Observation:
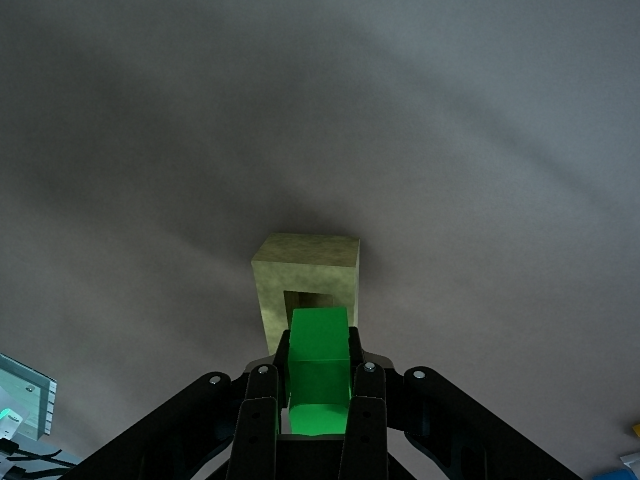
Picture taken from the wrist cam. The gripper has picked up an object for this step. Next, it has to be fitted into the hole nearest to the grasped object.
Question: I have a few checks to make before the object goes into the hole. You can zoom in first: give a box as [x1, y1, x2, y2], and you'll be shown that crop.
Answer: [190, 260, 410, 480]
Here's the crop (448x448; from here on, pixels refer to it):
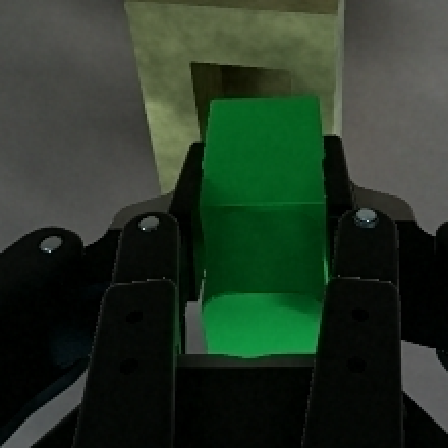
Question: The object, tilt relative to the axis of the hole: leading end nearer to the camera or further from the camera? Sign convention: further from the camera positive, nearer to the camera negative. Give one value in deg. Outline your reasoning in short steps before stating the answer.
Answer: If it were straight, the object would be seen about 51° from end-on
It's seen about 49° from end-on
Its rear end leans 51 - 49 = 2° nearer to the camera, so its leading end points further from the camera
So: 2
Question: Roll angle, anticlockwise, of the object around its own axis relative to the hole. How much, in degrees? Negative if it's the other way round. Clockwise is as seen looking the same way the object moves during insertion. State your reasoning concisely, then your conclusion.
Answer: Across its leading end, its midline runs from [220, 174] to [319, 171]
Matched to the hole, that would run from [220, 174] to [319, 172]
So it's rolled about 1° anticlockwise
So: 1
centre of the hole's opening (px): [245, 140]
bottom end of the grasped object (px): [269, 173]
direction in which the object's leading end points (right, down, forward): [0.01, -0.47, 0.88]
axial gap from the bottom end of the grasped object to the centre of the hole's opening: 12.0 mm
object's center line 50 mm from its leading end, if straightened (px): [232, 339]
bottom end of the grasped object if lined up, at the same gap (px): [237, 168]
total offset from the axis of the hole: 10.5 mm
